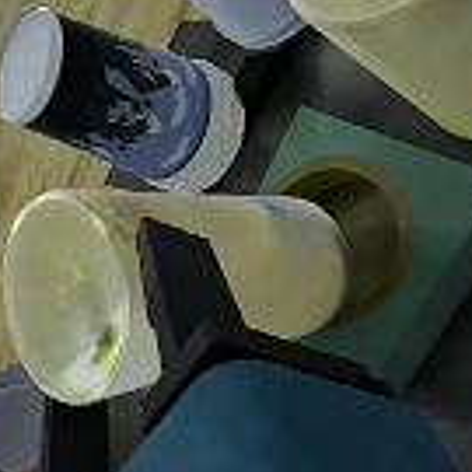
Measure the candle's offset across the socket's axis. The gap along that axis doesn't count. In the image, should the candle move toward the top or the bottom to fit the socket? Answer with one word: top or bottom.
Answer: top
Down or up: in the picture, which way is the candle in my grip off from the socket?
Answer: down
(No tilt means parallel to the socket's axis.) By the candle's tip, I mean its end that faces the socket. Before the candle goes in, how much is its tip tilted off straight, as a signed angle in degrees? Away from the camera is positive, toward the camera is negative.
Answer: +2°
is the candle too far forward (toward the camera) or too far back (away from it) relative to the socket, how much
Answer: too far back, 13.7 mm
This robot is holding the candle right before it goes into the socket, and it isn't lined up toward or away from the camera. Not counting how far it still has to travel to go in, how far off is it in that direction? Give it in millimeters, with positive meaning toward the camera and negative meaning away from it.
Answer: -13.7 mm
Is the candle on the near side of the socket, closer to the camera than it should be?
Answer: No
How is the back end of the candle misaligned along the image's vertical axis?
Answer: Tilted down
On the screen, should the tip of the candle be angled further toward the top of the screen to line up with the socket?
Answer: No
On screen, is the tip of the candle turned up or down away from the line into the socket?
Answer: up
